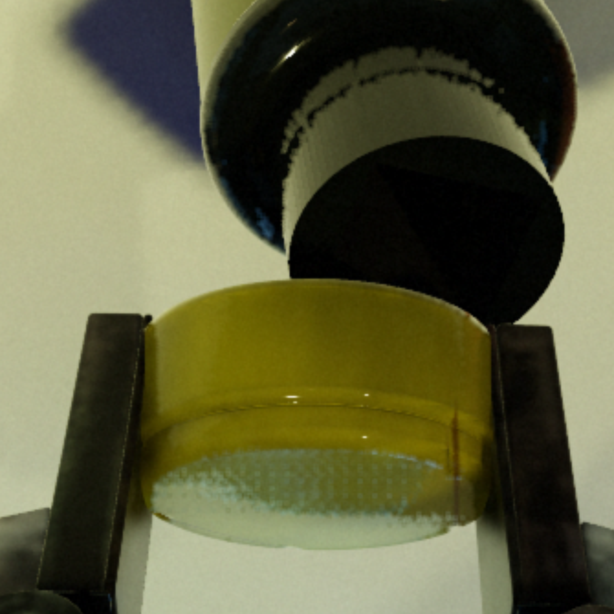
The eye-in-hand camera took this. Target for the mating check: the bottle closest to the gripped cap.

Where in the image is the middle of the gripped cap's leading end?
(316, 354)
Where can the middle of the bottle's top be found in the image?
(426, 251)
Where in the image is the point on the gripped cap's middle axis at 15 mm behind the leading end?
(315, 484)
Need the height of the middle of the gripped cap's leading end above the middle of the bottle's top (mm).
10.4 mm
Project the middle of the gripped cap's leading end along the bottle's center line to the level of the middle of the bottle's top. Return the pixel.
(306, 296)
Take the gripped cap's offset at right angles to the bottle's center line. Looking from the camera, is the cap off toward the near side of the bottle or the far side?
Far side
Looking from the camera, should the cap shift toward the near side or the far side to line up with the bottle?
Near side
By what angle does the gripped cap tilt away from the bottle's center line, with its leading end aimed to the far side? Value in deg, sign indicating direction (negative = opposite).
-25
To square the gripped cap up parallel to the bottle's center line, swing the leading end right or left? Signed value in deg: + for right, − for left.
-11
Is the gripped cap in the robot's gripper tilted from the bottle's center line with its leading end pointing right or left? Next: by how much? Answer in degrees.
right, 11°
